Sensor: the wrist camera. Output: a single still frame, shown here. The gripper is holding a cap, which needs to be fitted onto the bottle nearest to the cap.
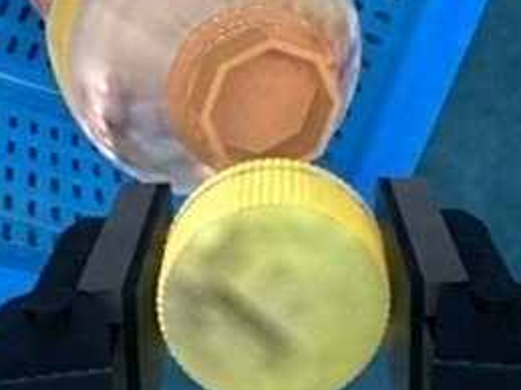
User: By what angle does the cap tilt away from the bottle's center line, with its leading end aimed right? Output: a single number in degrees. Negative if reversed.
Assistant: 15
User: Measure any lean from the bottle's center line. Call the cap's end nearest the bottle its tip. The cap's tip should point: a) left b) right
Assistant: a
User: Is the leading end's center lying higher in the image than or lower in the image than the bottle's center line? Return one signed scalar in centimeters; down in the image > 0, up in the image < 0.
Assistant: 1.07
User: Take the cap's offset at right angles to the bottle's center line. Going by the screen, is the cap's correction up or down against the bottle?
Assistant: The correction is up on the screen.
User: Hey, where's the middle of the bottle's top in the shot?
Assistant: (272, 110)
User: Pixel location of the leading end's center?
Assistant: (274, 261)
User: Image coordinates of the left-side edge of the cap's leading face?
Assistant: (164, 263)
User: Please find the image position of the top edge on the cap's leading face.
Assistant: (274, 157)
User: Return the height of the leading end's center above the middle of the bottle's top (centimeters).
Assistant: 3.59 cm
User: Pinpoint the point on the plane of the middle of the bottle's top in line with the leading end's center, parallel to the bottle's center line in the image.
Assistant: (216, 176)
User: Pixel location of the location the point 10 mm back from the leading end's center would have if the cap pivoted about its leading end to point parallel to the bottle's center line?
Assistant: (295, 293)
